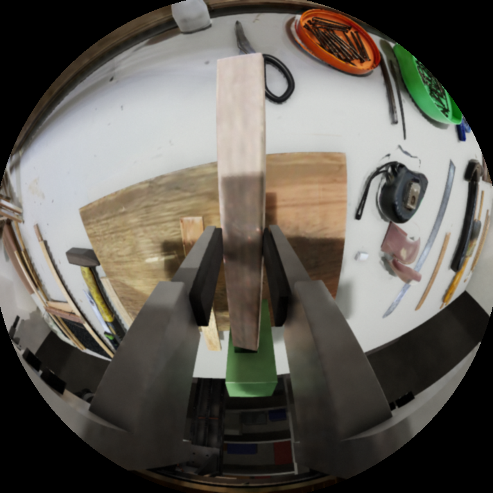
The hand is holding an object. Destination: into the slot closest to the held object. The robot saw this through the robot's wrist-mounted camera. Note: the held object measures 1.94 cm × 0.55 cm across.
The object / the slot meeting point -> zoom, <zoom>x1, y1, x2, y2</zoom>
<zoom>200, 280, 300, 380</zoom>
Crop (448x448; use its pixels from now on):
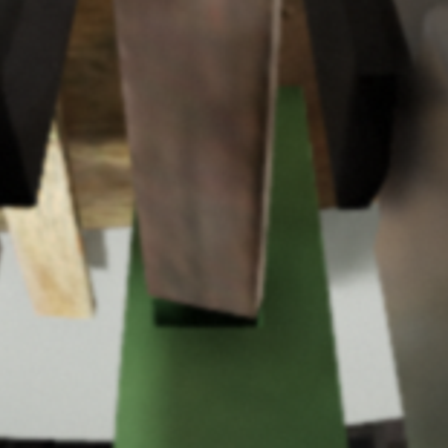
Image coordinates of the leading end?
(204, 295)
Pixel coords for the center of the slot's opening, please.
(206, 313)
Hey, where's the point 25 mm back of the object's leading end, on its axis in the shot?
(202, 214)
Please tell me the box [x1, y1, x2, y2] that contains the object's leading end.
[146, 271, 262, 319]
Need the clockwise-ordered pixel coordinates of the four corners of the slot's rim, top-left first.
(152, 298), (260, 298), (262, 326), (150, 326)
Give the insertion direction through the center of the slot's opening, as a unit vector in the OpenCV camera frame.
[0.00, 0.90, 0.44]
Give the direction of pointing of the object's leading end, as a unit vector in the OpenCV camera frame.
[0.01, 0.90, 0.45]
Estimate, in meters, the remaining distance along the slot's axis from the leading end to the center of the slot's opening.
0.0093 m
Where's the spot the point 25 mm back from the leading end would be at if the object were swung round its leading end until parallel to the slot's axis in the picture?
(204, 213)
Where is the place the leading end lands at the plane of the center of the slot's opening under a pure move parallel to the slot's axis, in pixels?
(204, 320)
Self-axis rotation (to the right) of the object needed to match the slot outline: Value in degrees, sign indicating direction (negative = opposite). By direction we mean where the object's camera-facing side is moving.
15
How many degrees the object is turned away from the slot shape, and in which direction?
15° clockwise
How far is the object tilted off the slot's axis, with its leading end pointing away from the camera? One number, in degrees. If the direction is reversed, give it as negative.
0
